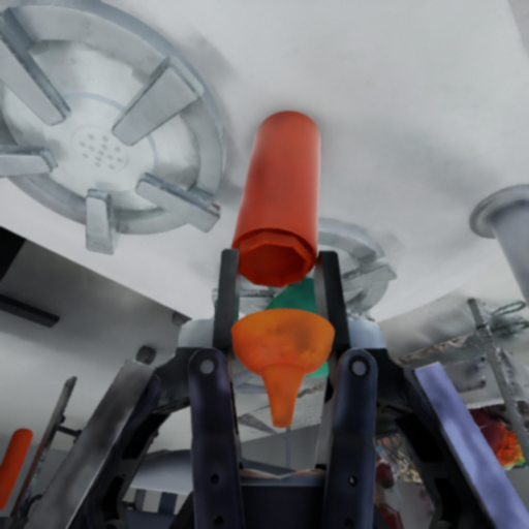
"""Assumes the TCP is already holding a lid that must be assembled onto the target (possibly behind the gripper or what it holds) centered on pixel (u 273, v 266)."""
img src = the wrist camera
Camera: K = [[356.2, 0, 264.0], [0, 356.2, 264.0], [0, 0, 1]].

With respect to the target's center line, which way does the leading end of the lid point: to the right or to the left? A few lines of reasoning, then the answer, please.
Leading end at (281, 334)
20 mm back along its center line: (284, 393)
If it were straight, that would be at (281, 394)
The difference has a component of 3.5 px to the right
At about 3.28 px/mm, that's 3.5 / 3.28 = 1.1 mm
Its rear end leans asin(1.1 / 20) = 3° that way, so its leading end points to the left
=> left

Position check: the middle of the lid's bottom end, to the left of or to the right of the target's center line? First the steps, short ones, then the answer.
Leading end at (281, 334), target at (273, 266)
Gap along the axis ≈ 28.6 mm
Pushed straight on, it lands at (282, 268)
Its miss has a component of 9.5 px to the right
Scale that way ≈ 2.57 px/mm
Offset = 9.5 / 2.57 = 3.7 mm
=> right

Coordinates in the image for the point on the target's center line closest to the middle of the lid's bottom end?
(271, 332)
